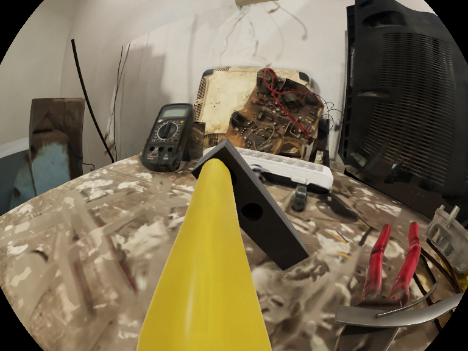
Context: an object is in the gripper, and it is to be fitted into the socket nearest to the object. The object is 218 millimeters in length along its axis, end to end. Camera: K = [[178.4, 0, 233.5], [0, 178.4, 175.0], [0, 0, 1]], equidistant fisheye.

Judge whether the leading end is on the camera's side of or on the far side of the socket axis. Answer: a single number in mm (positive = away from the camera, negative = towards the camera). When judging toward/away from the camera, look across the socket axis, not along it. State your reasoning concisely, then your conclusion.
Leading end at (216, 170), socket at (222, 177)
Gap along the axis ≈ 2.6 mm
Pushed straight in, it lands at (216, 169)
Its miss has a component of 6.7 px towards the camera
Scale that way ≈ 1.72 px/mm
Offset = 6.7 / 1.72 = 3.9 mm
Answer: -3.9

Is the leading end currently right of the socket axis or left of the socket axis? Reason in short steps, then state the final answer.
Leading end at (216, 170), socket at (222, 177)
Gap along the axis ≈ 2.6 mm
Pushed straight in, it lands at (216, 169)
Its miss has a component of 7.2 px left
Scale that way ≈ 1.83 px/mm
Offset = 7.2 / 1.83 = 3.9 mm
Answer: left

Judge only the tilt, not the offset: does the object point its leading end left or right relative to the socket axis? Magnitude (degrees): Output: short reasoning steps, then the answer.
Leading end at (216, 170)
50 mm back along its center line: (211, 234)
If it were straight, that would be at (199, 229)
The difference has a component of 12.8 px right
At about 3.61 px/mm, that's 12.8 / 3.61 = 3.5 mm
Its back end leans asin(3.5 / 50) = 4° that way, so its leading end points left
Answer: 4 degrees left
